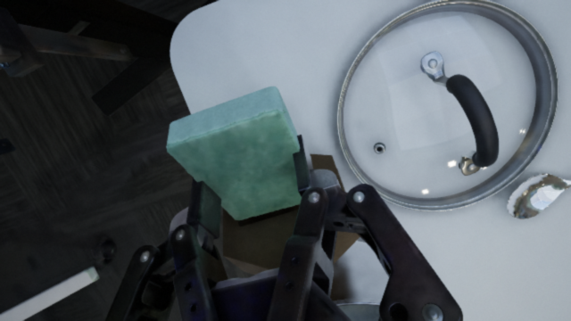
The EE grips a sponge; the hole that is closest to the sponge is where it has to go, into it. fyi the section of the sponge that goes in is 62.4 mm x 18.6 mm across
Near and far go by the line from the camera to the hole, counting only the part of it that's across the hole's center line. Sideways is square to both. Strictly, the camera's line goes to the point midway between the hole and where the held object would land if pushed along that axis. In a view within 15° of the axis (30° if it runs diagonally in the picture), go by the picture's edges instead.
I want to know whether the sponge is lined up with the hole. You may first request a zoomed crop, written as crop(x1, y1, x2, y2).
crop(200, 100, 370, 270)
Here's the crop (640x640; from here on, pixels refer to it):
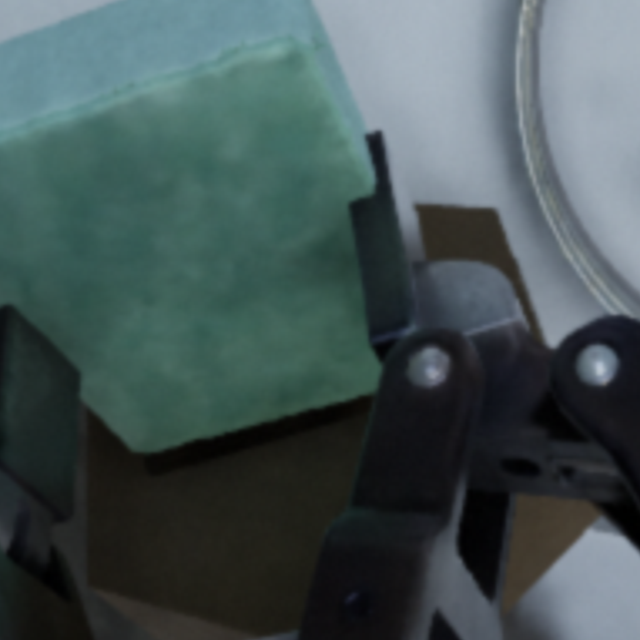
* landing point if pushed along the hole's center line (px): (302, 393)
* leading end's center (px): (292, 379)
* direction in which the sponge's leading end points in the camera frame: [0.32, 0.59, 0.74]
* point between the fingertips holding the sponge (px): (201, 219)
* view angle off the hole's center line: 38 degrees

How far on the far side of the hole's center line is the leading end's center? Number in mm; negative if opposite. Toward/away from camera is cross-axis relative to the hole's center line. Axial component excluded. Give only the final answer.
-1.6
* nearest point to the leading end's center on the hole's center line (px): (290, 372)

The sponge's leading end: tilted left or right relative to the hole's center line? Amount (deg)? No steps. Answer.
left, 1 degree
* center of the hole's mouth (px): (300, 386)

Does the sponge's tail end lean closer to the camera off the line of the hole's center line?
yes
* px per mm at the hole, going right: 5.4
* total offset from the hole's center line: 1.7 mm
